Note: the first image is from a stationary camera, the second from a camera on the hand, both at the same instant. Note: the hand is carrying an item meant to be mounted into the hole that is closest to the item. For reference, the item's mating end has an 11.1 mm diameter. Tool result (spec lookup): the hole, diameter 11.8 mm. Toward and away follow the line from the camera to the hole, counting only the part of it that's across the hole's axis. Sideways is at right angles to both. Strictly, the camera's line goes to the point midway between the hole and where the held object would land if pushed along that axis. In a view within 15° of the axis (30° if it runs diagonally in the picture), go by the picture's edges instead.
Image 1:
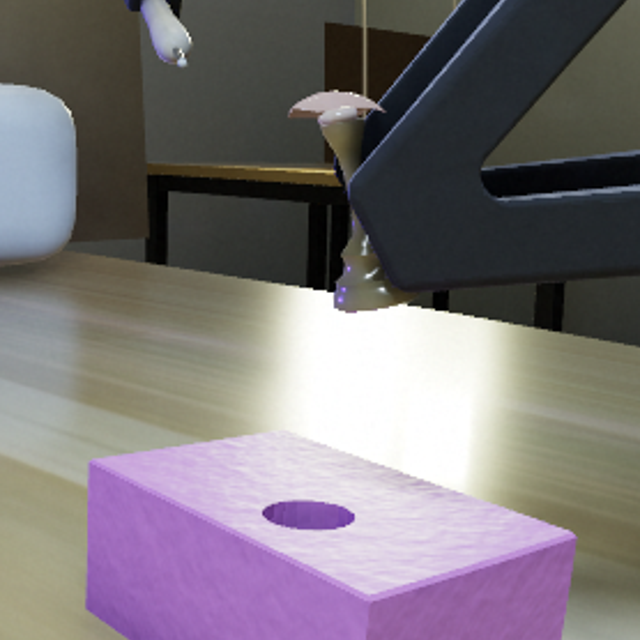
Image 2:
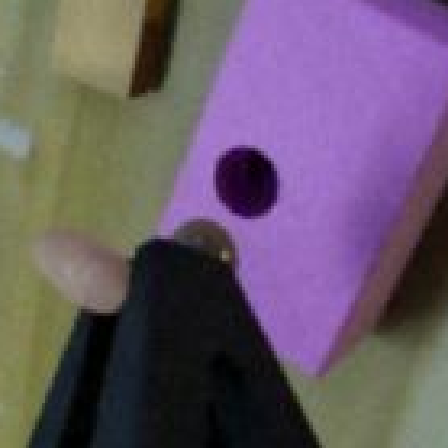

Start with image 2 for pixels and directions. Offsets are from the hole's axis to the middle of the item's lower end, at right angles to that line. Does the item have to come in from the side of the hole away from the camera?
No

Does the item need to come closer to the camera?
No.

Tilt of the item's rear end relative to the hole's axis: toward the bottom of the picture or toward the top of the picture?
up

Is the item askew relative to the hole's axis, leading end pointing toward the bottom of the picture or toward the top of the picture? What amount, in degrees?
down, 13°
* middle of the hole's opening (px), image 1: (308, 514)
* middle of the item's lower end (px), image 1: (378, 302)
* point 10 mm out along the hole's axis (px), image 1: (313, 437)
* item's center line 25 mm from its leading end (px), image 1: (337, 102)
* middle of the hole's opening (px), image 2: (245, 182)
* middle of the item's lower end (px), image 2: (205, 260)
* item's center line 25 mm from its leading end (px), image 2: (78, 272)
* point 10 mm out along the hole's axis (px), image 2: (214, 196)
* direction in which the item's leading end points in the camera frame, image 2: [0.59, 0.03, 0.81]
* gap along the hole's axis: 26 mm
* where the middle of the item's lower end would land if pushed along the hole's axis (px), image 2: (290, 214)
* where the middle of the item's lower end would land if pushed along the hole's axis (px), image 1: (364, 504)

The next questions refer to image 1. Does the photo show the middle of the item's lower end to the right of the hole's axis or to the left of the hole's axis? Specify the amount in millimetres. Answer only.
right, 7 mm
